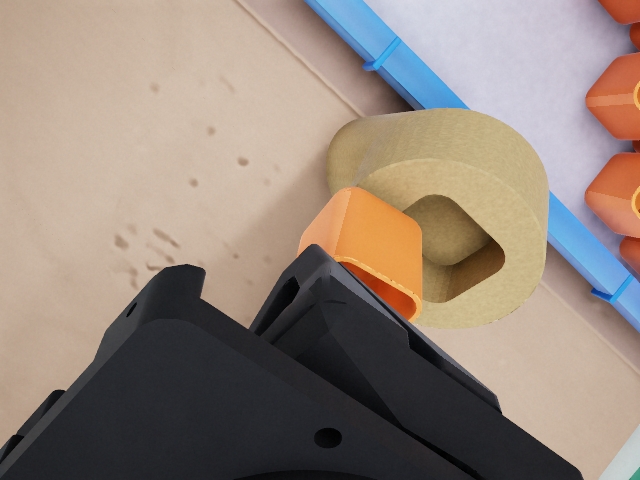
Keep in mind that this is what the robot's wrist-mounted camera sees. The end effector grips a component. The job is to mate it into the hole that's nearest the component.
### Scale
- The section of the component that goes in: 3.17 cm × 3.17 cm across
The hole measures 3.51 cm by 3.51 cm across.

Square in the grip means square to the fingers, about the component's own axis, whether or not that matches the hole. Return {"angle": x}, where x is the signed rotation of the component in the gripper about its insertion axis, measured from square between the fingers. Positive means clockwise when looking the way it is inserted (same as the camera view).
{"angle": -8}
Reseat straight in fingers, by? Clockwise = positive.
+8°
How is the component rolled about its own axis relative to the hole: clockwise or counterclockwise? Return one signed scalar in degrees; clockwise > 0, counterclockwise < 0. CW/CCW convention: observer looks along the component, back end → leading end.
-9
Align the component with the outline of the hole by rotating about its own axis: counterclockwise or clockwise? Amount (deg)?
9° clockwise
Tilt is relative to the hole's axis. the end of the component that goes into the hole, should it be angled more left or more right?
right
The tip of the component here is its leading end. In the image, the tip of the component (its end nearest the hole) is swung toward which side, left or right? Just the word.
left
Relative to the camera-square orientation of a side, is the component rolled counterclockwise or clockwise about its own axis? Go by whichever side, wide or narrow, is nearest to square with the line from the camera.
Clockwise
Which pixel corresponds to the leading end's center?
(360, 234)
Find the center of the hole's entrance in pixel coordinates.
(435, 251)
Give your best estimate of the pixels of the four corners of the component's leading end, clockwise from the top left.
(347, 177), (430, 227), (373, 286), (294, 242)
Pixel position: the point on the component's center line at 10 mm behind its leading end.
(358, 254)
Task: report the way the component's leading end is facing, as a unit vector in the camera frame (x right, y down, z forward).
[0.12, -0.61, 0.78]
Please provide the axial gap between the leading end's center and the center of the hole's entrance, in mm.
3.4
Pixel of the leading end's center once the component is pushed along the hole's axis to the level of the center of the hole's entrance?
(363, 228)
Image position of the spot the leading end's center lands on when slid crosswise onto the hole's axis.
(434, 258)
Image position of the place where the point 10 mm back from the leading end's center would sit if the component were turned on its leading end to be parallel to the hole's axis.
(353, 253)
